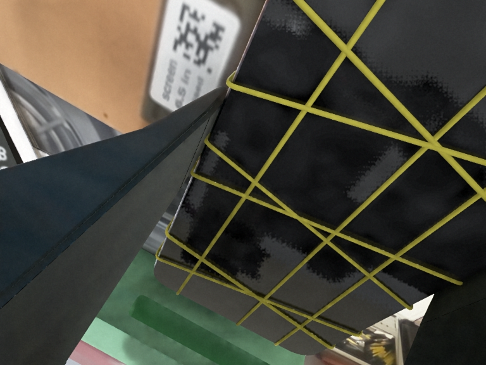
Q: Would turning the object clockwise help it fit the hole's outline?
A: Yes.

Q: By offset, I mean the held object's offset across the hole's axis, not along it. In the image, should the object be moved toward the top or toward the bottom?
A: Bottom

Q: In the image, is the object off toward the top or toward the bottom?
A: Top

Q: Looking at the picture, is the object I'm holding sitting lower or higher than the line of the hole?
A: higher

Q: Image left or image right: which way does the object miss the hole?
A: Image right

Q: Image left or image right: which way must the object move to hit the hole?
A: Image left

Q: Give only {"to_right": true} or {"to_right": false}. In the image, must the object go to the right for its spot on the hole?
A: {"to_right": false}
